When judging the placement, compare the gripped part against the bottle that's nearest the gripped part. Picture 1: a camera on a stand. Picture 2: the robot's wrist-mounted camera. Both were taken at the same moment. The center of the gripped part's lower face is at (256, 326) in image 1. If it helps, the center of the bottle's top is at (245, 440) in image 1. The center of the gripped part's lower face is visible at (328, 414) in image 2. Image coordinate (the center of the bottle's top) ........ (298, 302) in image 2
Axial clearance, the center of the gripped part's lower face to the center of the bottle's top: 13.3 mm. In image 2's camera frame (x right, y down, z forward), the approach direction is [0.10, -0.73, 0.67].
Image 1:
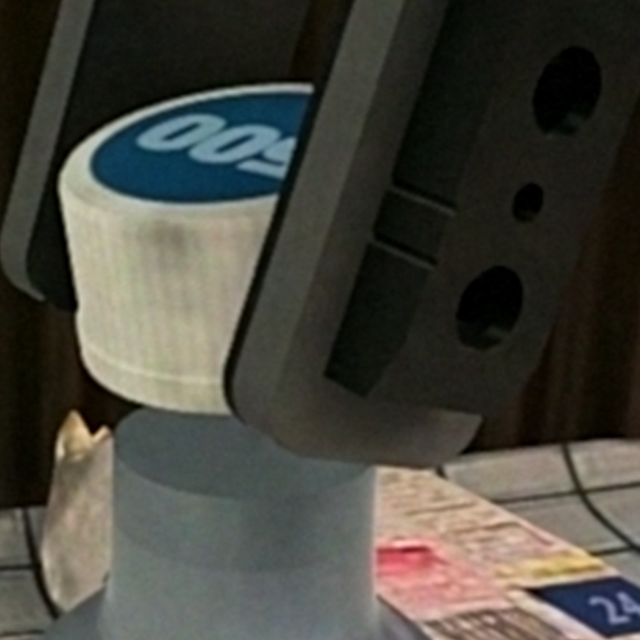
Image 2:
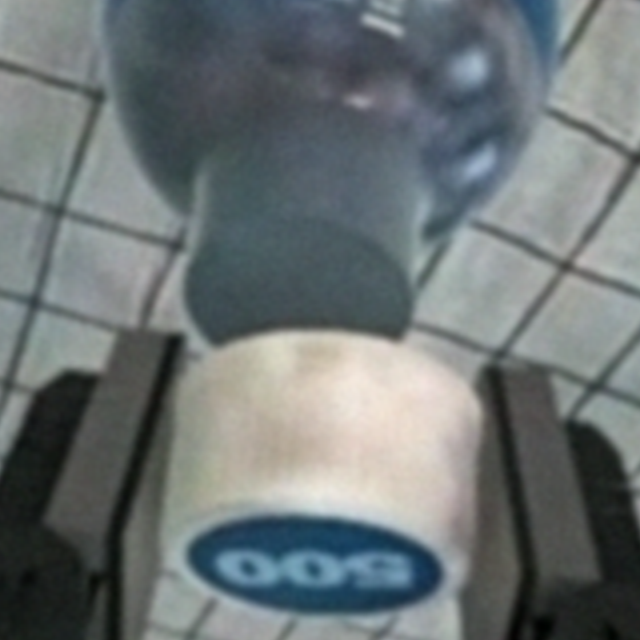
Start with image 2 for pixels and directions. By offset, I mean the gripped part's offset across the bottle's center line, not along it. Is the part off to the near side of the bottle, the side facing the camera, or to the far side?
far
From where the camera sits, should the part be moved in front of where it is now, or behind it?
in front
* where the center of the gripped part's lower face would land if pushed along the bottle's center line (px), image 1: (252, 462)
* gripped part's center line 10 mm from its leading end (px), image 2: (320, 503)
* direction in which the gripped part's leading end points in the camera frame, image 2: [0.10, -0.84, 0.54]
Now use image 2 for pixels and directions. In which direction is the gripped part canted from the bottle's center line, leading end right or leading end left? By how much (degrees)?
1° left
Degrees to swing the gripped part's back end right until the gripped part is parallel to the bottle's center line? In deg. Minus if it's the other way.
-1
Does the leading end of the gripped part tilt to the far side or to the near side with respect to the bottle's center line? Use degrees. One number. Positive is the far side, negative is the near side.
-10
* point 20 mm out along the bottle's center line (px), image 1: (250, 236)
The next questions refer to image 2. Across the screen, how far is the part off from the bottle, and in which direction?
4.3 mm to the right
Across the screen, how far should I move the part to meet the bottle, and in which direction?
4.3 mm to the left
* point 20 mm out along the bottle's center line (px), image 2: (281, 449)
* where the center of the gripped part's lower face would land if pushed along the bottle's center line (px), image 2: (336, 320)
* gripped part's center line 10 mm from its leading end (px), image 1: (245, 222)
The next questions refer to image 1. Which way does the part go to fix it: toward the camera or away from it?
Away from the camera, 4.8 mm.
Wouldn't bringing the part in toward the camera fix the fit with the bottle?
No
